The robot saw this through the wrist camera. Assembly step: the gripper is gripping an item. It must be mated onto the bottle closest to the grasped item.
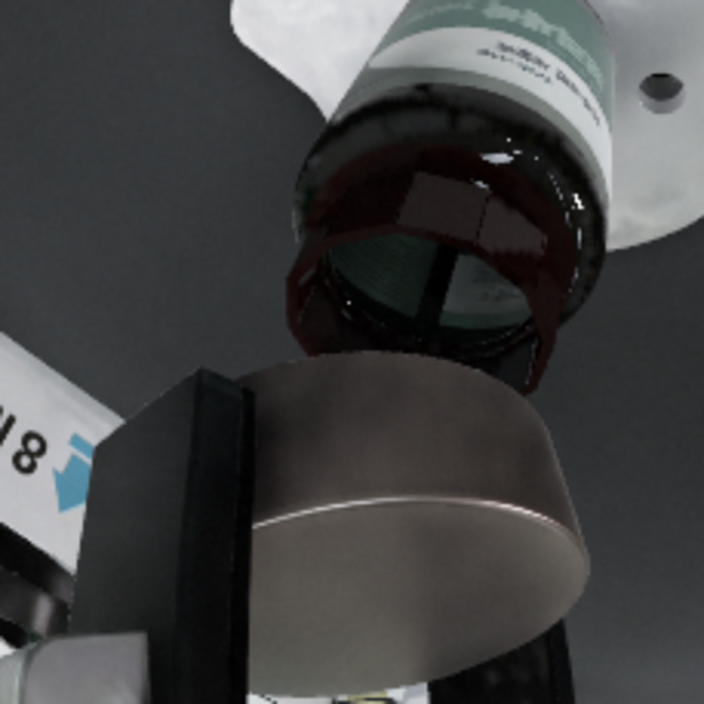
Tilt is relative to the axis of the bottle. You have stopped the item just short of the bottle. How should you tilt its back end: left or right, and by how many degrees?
Left, 21°

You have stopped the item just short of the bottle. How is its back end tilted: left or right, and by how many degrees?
Right, 21°

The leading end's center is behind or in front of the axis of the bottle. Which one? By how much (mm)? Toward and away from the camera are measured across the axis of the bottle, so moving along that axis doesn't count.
11.7 mm in front

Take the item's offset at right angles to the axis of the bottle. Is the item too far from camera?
No

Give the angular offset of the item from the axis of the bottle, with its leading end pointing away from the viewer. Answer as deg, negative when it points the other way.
6

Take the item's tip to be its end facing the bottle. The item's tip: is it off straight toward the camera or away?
Away, by 6°.

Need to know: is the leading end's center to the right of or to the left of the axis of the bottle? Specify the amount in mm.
2.6 mm left

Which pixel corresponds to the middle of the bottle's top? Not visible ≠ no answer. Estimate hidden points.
[415, 334]

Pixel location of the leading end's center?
[346, 498]

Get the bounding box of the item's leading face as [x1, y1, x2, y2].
[134, 350, 551, 590]

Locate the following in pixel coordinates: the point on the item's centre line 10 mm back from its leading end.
[355, 566]

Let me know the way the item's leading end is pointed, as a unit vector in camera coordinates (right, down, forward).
[-0.18, -0.81, 0.56]

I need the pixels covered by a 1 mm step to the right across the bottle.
5.7

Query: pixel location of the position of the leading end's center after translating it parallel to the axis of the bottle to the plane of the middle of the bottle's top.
[414, 284]

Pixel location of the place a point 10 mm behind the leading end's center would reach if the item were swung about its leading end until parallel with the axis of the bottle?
[325, 566]
